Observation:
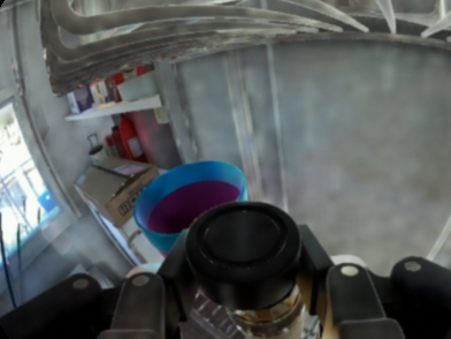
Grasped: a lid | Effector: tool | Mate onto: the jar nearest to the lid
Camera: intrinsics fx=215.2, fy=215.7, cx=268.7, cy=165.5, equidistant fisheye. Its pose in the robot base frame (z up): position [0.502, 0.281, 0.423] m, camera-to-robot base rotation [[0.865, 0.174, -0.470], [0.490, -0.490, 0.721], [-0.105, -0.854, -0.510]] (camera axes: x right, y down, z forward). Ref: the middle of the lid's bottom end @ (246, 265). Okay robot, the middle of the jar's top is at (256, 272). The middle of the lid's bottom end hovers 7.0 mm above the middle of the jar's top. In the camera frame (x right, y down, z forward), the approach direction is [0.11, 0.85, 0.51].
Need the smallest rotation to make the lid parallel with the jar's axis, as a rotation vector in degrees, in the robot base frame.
[7, -2, 0]

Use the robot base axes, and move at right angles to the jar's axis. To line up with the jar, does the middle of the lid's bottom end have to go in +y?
Yes

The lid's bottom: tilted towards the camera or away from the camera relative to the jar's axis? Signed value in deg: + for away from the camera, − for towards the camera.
-3

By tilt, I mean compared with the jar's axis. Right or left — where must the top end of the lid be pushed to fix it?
It must be pushed to the left.

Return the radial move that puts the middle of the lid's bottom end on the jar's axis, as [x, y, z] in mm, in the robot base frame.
[2.5, 2.1, 0.0]

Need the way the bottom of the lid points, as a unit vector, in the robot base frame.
[-0.04, -0.12, -0.99]

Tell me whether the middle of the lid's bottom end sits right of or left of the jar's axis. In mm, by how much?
3 mm left

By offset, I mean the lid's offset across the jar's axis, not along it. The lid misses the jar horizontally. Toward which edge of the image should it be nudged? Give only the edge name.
right

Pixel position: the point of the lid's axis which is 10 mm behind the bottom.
(244, 250)

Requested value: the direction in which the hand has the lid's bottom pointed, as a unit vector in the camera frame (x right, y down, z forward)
[0.01, 0.90, 0.44]

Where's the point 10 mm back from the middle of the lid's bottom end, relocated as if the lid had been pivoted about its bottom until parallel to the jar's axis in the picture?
(241, 252)

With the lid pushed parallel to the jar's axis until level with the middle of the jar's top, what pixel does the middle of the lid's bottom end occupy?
(248, 273)

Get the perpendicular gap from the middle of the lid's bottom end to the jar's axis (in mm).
3
